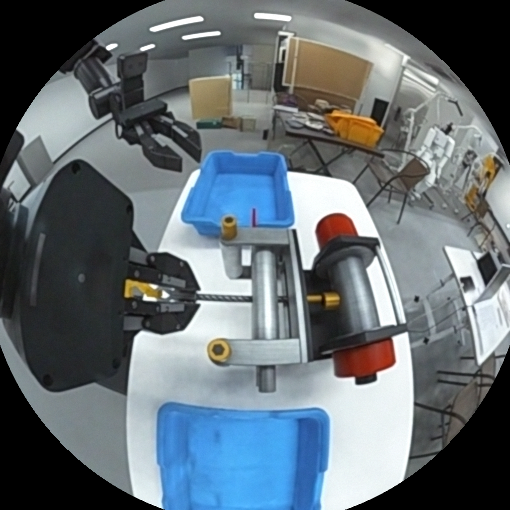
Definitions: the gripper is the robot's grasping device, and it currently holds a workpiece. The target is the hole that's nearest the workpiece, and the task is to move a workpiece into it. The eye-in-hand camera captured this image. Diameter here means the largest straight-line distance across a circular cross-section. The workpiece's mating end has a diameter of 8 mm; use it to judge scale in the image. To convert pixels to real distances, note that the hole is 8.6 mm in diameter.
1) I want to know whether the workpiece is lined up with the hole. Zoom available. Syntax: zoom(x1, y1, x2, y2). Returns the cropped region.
zoom(270, 250, 370, 350)
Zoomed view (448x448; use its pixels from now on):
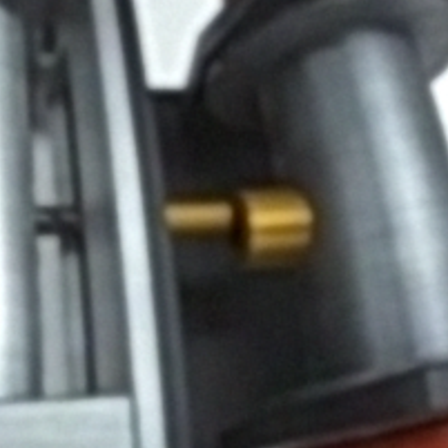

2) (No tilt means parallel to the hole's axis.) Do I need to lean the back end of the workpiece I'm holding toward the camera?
No.

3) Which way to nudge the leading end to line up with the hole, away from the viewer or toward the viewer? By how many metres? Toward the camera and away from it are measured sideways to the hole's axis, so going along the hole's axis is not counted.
0.0043 m toward

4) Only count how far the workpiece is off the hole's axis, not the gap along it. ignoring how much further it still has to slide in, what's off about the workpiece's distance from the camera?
it's too far

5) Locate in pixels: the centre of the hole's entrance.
x=236, y=230

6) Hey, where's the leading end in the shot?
x=226, y=217

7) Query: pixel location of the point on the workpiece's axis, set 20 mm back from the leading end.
x=156, y=219

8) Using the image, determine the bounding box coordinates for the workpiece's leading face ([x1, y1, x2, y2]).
[220, 202, 233, 232]

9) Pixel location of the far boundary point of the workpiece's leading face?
x=220, y=217

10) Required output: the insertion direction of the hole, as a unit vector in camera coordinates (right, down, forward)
[1.00, 0.02, 0.03]

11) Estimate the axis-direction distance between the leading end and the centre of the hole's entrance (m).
0.0010

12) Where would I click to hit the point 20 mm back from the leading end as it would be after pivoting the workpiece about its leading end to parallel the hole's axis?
x=154, y=219

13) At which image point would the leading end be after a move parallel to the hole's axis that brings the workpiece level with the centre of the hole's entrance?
x=230, y=217
